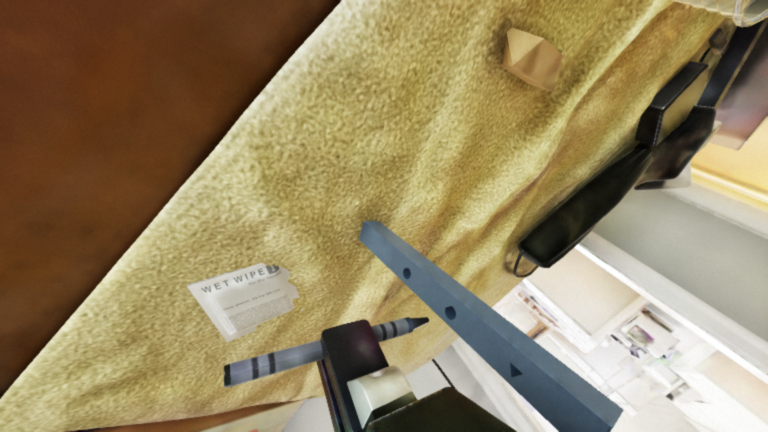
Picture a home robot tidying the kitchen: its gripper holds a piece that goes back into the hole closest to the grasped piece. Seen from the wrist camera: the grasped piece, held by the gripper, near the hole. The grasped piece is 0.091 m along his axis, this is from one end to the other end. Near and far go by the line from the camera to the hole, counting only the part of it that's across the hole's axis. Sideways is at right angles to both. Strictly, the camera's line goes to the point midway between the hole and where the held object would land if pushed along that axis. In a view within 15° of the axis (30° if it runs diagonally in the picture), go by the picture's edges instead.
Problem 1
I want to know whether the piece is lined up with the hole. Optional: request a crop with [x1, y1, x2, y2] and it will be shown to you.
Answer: [380, 270, 480, 370]
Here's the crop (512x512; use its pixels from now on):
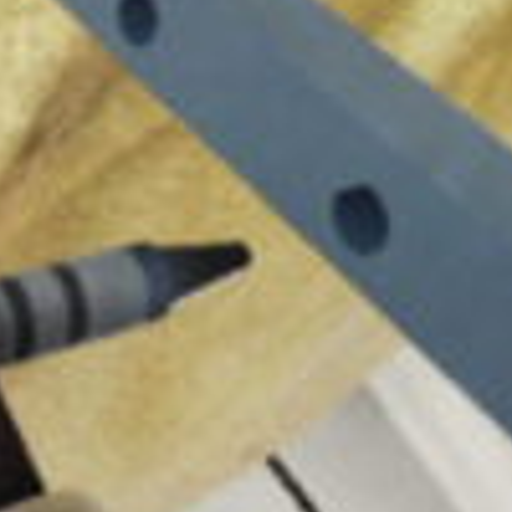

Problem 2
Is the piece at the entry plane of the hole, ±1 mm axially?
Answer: no

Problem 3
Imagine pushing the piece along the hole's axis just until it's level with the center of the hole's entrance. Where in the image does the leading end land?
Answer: [361, 219]

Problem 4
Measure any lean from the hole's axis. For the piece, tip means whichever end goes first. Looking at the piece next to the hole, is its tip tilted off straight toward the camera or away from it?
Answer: Its tip is tilted off toward the camera.

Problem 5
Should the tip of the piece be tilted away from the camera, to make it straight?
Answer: Yes

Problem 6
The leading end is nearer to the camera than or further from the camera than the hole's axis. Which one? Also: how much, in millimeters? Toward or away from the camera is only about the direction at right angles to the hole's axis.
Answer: nearer, 0.1 mm

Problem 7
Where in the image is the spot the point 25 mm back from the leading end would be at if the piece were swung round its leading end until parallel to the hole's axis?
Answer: [55, 310]

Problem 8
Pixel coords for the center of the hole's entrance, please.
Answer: [360, 218]

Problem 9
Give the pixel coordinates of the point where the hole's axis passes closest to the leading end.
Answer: [246, 252]

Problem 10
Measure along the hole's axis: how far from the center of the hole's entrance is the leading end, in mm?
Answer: 18.1 mm

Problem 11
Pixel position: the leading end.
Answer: [246, 253]
